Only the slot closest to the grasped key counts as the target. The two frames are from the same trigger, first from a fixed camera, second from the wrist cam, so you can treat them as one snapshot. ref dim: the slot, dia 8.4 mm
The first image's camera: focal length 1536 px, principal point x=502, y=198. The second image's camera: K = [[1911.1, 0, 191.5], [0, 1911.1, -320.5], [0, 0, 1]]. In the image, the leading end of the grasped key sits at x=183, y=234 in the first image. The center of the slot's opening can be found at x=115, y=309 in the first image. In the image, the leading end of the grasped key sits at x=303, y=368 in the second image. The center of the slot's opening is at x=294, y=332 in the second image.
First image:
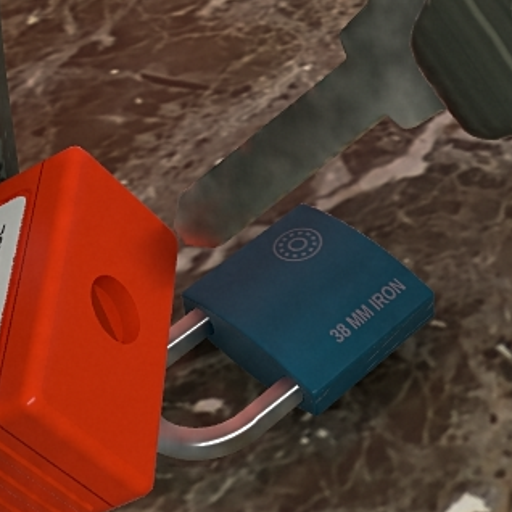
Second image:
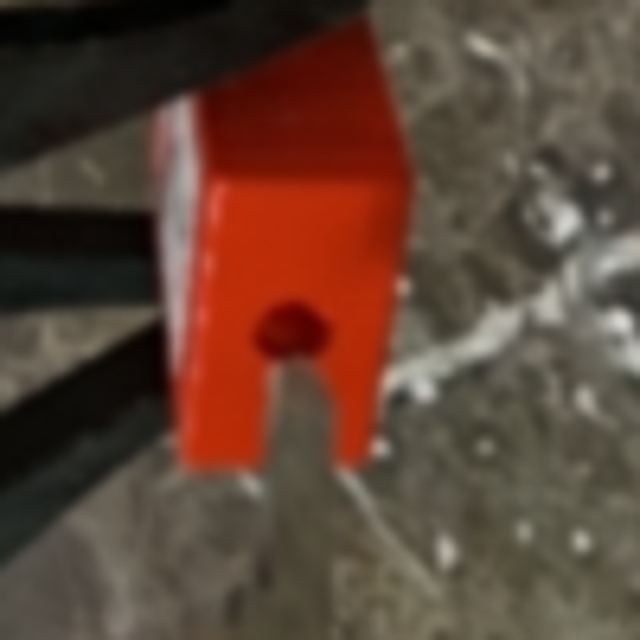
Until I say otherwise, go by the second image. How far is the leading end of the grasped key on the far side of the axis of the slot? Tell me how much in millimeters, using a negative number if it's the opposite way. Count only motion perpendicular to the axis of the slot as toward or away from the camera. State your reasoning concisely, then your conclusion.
The second image: leading end at x=303, y=368, slot at x=294, y=332
The first image: leading end at x=183, y=234, slot at x=115, y=309
Let g be the gap along the axis, d the offset away from the second image's camera, and s the offset to the right in the second image
s ≈ 0.2 mm
In the second image it looks 3.2 mm out along the axis: 0.72 g + 0.69 d = 3.2
In the first image it looks 10.2 mm out along the axis: 0.85 g - 0.32 d + 0.42 s = 10.2
Solving: g = 9.8 mm, d = -5.6 mm
Final answer: -5.6
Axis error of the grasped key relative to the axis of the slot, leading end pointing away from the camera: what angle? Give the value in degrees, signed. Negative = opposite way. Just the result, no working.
7
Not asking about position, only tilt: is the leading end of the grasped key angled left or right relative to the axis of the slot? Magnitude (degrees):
Right, 9°
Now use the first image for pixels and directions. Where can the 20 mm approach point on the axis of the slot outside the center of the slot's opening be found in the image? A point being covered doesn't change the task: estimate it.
x=262, y=239
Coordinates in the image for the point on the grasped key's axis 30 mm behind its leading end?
x=377, y=78
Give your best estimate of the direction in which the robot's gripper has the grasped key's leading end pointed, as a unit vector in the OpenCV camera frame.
[-0.75, 0.56, 0.35]
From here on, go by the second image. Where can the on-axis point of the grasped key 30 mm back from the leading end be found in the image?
x=291, y=637
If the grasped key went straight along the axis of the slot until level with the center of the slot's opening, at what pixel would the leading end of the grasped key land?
x=289, y=290
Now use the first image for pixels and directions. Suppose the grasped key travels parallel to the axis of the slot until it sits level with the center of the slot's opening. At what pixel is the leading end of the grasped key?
x=114, y=267
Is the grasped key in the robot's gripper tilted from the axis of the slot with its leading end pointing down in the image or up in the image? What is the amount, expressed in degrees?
Down, 11°
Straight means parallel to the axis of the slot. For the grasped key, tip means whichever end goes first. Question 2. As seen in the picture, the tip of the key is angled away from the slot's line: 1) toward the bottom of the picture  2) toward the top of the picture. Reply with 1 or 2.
1
